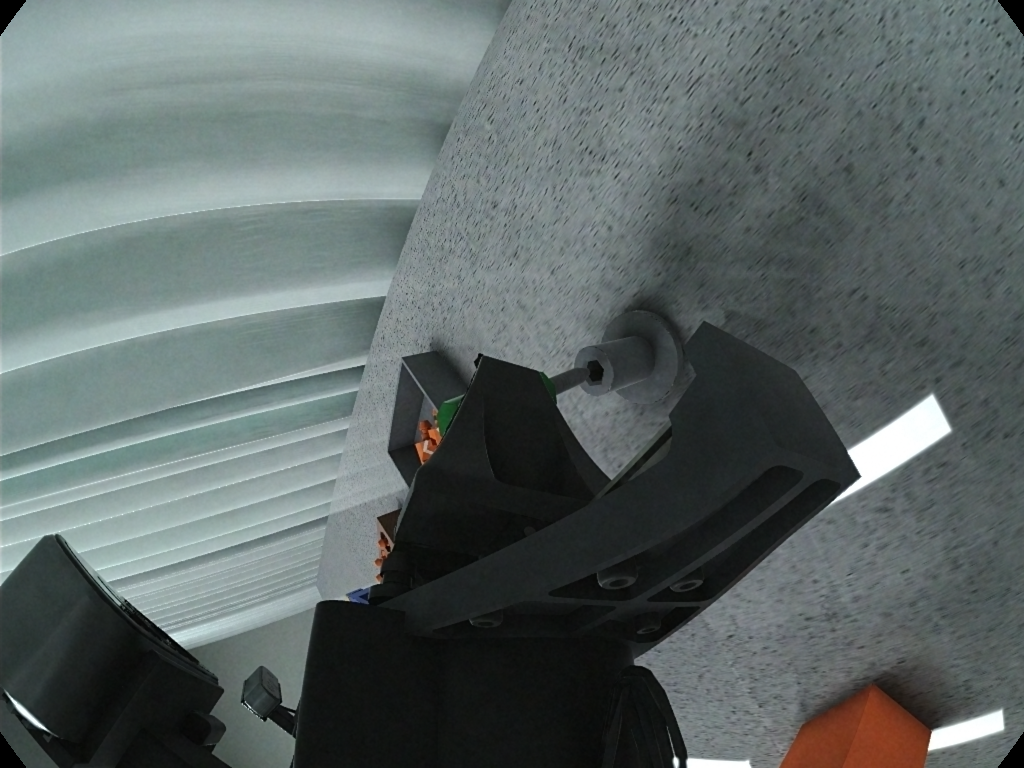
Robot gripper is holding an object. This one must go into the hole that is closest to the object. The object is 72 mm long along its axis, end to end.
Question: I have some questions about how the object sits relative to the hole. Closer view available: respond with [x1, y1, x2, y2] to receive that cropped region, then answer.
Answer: [530, 340, 640, 450]
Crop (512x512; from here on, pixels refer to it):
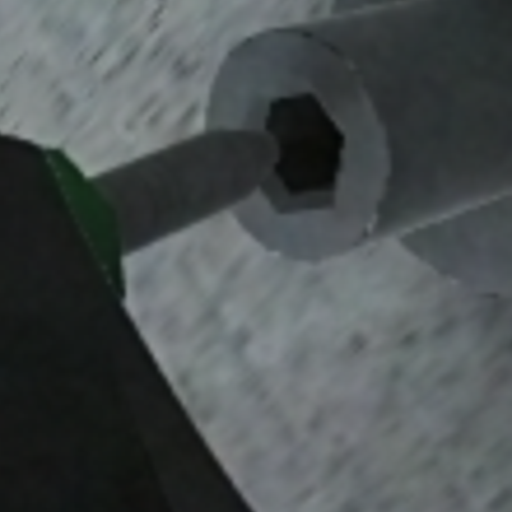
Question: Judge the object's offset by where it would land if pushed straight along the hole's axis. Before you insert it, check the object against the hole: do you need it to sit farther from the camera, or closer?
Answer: Farther
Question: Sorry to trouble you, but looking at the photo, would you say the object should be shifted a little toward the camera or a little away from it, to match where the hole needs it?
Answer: away
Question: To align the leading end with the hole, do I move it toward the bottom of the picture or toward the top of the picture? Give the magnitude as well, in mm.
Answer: 0.5 mm down
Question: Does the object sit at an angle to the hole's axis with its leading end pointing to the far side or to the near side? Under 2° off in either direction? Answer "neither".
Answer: Far side
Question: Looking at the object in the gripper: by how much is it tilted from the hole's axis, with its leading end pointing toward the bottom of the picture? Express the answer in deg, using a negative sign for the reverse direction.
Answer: -4
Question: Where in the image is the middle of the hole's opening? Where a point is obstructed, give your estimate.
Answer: (292, 146)
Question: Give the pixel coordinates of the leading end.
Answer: (267, 147)
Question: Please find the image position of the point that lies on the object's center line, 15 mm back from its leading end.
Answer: (169, 190)
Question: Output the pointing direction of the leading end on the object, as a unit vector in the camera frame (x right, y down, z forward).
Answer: [0.68, -0.26, 0.69]
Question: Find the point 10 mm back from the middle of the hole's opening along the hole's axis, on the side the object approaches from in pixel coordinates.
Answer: (220, 167)
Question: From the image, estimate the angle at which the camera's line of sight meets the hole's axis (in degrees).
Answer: 41
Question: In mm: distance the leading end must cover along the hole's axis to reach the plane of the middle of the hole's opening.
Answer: 5.5 mm
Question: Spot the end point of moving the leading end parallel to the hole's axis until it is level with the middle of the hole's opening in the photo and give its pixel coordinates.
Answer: (305, 136)
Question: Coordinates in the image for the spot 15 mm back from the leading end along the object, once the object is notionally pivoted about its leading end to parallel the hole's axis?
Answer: (152, 181)
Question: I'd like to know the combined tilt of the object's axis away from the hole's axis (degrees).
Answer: 7
